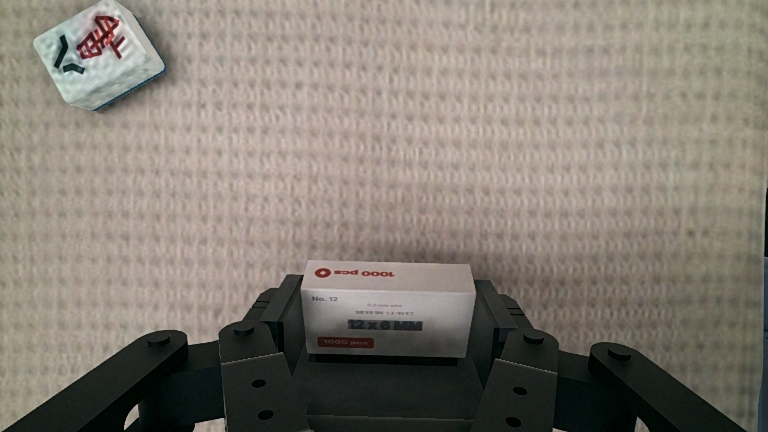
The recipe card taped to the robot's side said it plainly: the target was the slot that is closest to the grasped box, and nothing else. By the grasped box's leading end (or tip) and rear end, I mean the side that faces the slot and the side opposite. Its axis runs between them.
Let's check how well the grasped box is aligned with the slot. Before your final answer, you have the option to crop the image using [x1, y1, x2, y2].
[220, 132, 520, 432]
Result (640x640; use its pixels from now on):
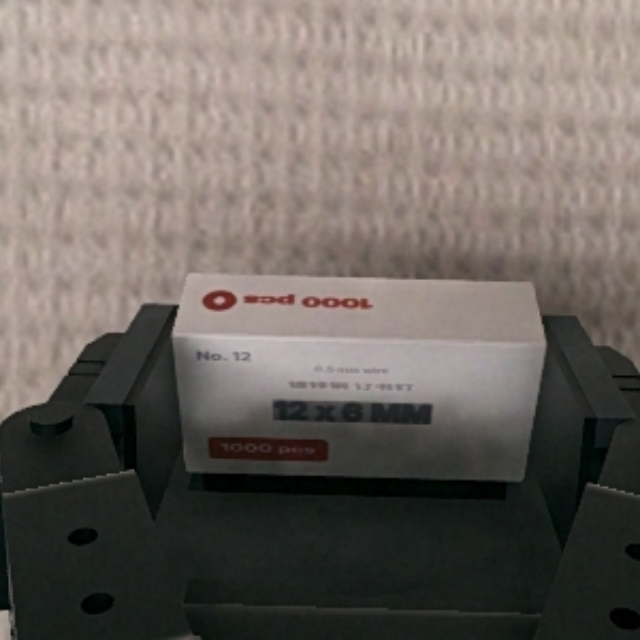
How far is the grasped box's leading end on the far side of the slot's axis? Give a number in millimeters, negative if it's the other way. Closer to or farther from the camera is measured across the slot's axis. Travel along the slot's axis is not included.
-3.5
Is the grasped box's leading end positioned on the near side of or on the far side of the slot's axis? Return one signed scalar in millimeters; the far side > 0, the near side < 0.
-3.5
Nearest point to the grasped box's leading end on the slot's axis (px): x=356, y=432
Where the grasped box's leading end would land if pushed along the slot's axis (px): x=354, y=479
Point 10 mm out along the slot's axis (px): x=357, y=417
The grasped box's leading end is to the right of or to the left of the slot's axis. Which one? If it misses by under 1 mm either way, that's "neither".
neither
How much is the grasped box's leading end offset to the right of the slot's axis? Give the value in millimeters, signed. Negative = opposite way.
-0.2
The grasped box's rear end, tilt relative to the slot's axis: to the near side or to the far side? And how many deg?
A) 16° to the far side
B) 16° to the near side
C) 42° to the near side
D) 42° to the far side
B
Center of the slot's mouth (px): x=355, y=468
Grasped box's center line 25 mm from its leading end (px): x=358, y=331
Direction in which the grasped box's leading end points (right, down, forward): [-0.02, 0.85, 0.53]
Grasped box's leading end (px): x=355, y=443
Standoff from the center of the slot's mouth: 7.2 mm
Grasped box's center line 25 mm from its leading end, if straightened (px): x=358, y=307
